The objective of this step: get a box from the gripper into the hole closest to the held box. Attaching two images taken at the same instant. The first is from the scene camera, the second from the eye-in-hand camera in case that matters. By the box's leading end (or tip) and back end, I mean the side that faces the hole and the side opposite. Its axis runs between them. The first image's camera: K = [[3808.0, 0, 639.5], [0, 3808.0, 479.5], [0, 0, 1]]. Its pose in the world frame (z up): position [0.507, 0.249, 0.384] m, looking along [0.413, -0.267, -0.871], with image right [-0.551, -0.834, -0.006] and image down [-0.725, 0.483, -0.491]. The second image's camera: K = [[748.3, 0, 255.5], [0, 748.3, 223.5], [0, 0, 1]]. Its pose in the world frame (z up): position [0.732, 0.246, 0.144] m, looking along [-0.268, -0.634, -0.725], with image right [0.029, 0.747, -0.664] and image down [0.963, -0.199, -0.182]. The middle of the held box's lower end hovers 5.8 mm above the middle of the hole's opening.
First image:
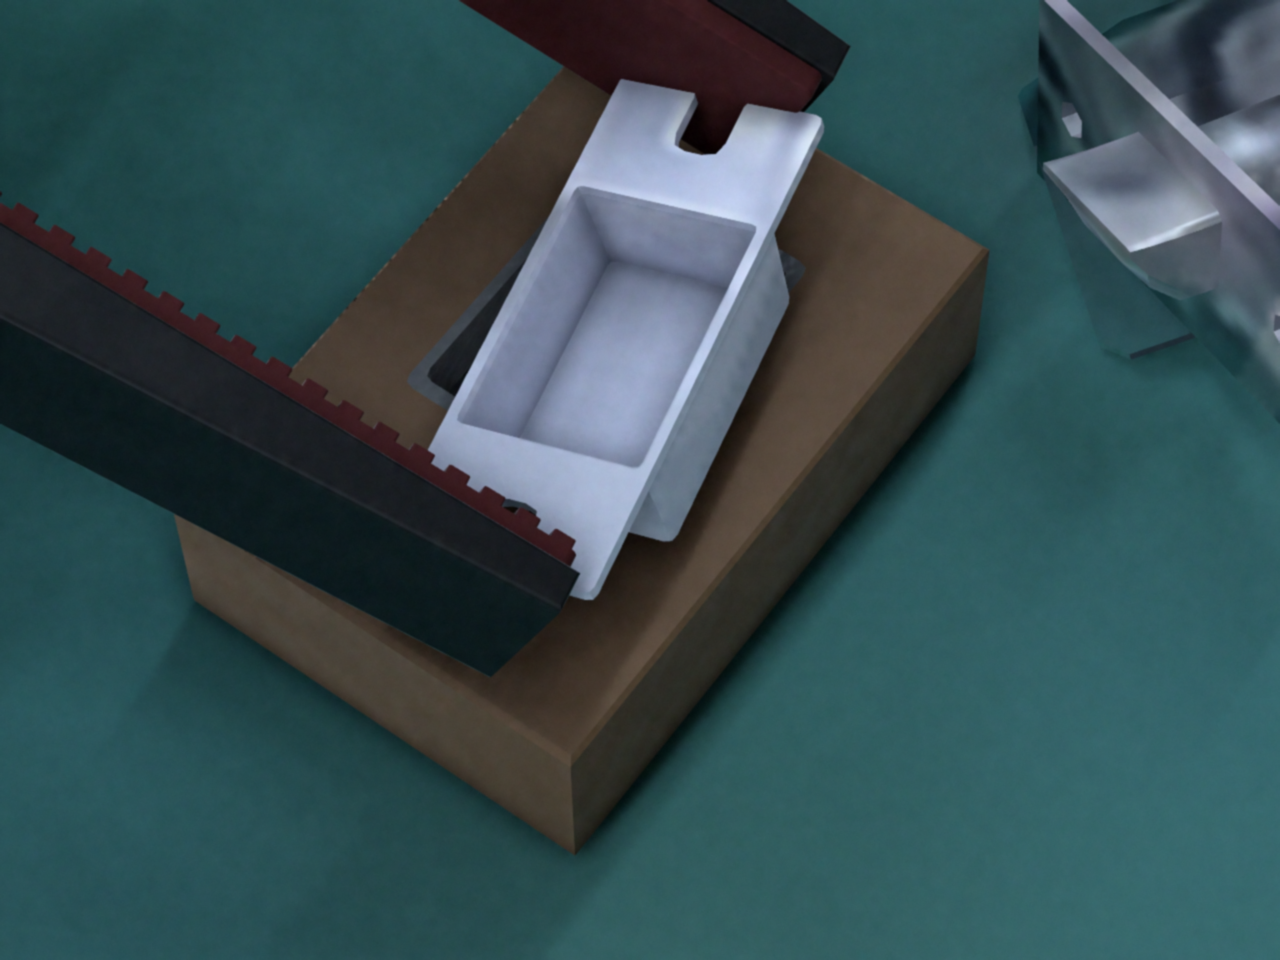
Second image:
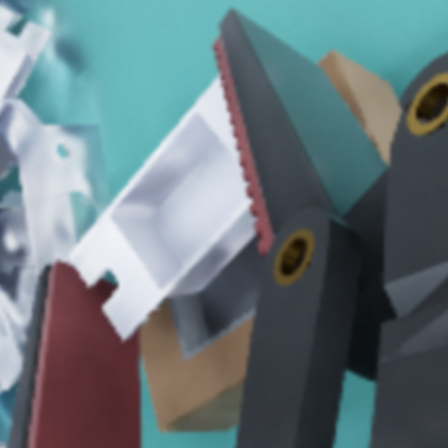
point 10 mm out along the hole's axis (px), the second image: (191, 262)
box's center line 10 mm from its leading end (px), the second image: (191, 203)
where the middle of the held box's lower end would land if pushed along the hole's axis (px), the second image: (235, 211)
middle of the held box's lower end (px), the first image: (640, 397)
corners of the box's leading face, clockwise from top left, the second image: (235, 117), (297, 192), (200, 293), (147, 218)
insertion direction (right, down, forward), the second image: [0.66, 0.18, 0.72]
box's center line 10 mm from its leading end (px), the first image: (617, 346)
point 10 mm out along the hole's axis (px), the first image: (606, 275)
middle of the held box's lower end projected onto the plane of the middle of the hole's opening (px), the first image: (641, 424)

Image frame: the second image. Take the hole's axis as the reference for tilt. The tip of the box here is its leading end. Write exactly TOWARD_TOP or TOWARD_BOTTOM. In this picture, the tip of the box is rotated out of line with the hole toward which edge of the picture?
TOWARD_TOP
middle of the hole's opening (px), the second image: (223, 269)

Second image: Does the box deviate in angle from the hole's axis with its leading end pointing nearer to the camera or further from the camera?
further
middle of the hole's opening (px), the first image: (607, 324)

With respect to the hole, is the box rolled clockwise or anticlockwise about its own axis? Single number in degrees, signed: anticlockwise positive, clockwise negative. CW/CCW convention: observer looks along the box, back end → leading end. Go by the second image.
12

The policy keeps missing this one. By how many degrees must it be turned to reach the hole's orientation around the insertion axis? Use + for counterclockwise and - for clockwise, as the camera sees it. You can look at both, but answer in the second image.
-12°
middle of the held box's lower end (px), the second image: (218, 206)

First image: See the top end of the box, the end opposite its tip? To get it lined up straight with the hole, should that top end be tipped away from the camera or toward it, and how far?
Toward the camera, 3 degrees.

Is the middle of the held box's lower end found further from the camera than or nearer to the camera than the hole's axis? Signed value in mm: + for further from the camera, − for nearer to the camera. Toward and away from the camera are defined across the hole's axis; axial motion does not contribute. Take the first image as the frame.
-13.0

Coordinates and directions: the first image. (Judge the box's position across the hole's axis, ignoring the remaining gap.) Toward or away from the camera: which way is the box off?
Toward the camera
